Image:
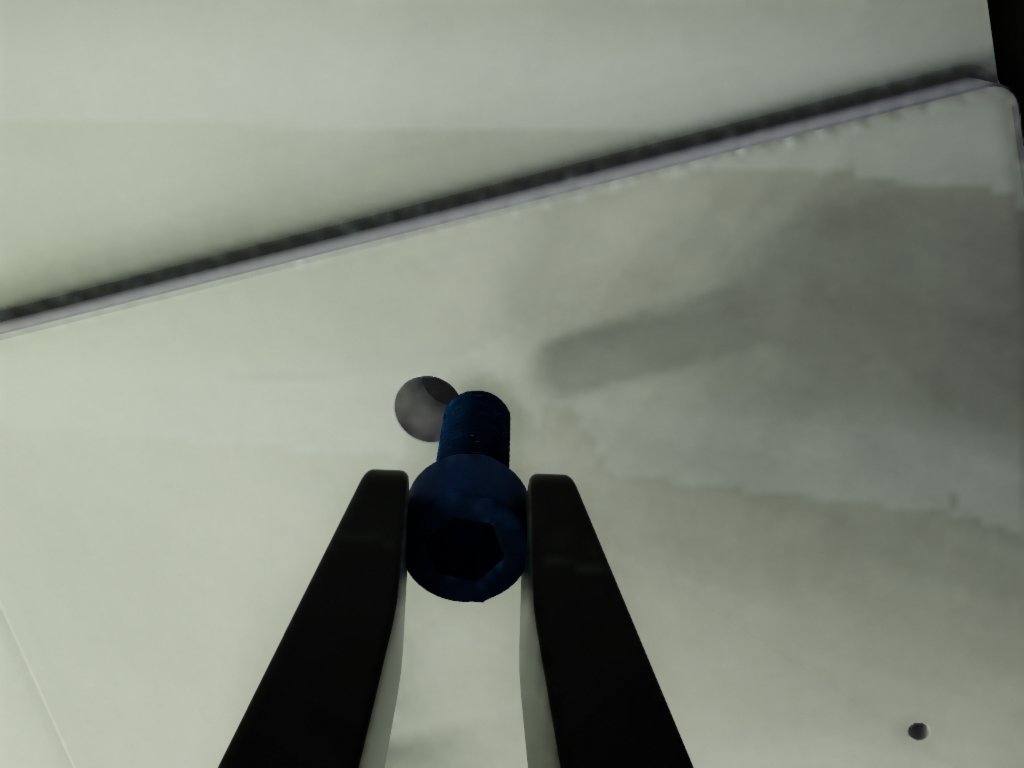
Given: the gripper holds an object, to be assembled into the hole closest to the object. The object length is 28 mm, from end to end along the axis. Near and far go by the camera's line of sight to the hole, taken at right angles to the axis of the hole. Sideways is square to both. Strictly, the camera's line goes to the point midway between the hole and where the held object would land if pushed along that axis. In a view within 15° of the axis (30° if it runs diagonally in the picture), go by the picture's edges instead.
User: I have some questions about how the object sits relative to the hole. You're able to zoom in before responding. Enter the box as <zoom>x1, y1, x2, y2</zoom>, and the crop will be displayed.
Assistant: <zoom>350, 240, 660, 550</zoom>
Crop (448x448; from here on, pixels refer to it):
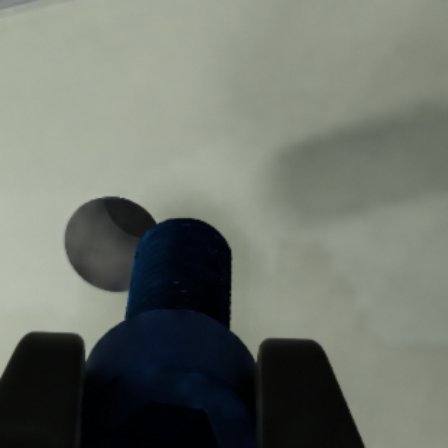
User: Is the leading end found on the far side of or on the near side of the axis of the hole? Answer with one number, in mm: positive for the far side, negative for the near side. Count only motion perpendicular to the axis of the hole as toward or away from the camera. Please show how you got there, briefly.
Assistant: Leading end at (183, 259), hole at (113, 244)
Gap along the axis ≈ 9.6 mm
Pushed straight in, it lands at (204, 221)
Its miss has a component of 67.6 px to the near side
Scale that way ≈ 10.26 px/mm
Offset = 67.6 / 10.26 = 6.6 mm
Final answer: -6.6
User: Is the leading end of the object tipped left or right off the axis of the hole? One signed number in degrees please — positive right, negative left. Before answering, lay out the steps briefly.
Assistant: Leading end at (183, 259)
20 mm back along its center line: (171, 382)
If it were straight, that would be at (129, 358)
The difference has a component of 49.3 px right
At about 14.04 px/mm, that's 49.3 / 14.04 = 3.5 mm
Its tail end leans asin(3.5 / 20) = 10° that way, so its leading end points left
Final answer: -10
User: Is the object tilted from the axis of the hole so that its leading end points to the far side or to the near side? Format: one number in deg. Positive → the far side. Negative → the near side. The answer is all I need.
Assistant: 0
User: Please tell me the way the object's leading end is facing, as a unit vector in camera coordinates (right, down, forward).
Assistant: [0.01, -0.41, 0.91]
